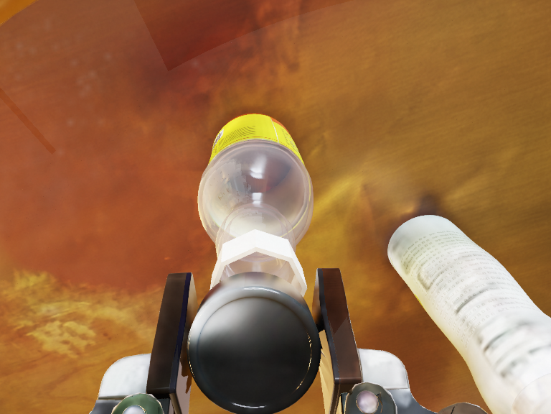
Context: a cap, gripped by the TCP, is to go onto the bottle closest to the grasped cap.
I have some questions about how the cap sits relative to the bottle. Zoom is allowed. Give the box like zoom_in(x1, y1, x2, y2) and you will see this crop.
zoom_in(80, 164, 330, 414)
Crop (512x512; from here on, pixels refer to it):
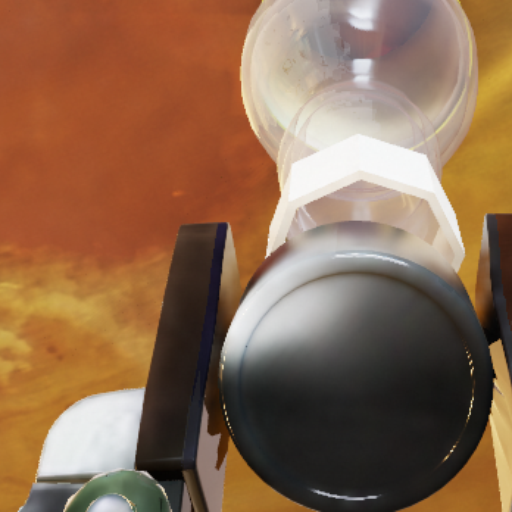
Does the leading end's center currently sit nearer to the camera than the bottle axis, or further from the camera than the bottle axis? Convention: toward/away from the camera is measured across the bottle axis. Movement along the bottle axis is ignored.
Further
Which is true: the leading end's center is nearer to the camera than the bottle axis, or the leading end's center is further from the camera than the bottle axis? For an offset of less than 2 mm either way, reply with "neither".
Further
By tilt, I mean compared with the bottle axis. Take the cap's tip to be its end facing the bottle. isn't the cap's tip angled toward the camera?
no
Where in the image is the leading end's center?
[355, 336]
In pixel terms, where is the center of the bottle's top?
[364, 261]
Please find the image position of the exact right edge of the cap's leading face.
[476, 331]
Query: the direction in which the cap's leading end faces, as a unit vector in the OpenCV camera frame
[-0.06, -0.11, 0.99]
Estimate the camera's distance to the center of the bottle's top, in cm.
14.4 cm
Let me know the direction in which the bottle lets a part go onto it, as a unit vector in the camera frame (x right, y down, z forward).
[-0.06, -0.34, 0.94]
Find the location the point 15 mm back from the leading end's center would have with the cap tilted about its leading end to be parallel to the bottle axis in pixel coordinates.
[357, 404]
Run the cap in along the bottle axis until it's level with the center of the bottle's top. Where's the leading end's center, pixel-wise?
[355, 307]
